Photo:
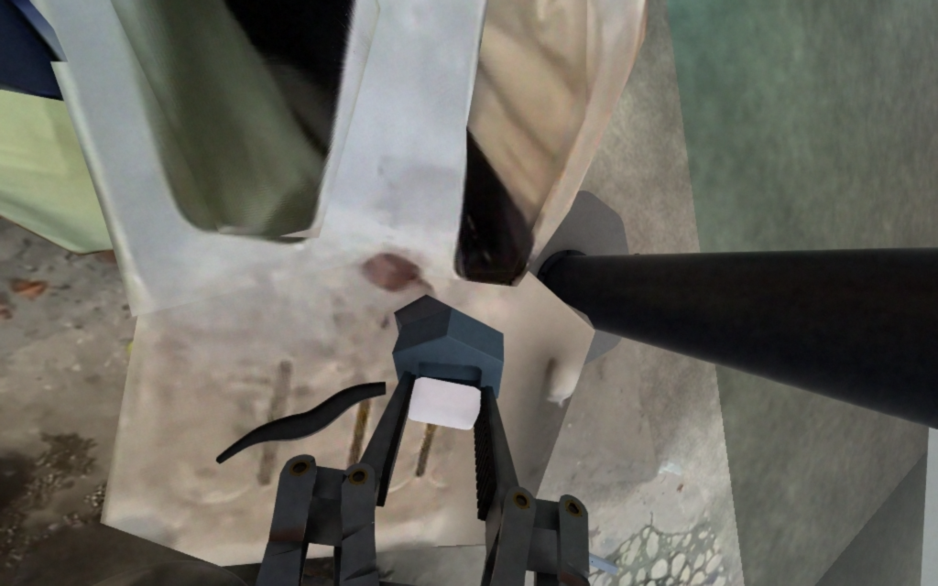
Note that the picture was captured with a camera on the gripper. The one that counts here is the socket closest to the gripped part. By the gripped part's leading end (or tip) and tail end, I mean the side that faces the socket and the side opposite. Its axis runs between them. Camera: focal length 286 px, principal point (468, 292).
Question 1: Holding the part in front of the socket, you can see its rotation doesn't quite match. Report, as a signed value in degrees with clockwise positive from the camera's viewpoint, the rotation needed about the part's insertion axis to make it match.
-12.2 degrees
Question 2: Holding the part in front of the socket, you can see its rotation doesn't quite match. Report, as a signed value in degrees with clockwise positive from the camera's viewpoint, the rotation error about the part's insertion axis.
+12.2 degrees
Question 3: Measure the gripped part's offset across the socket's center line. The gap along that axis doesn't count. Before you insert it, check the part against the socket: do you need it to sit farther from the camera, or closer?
Farther
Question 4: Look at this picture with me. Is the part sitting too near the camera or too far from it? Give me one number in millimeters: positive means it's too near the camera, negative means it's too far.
+3 mm
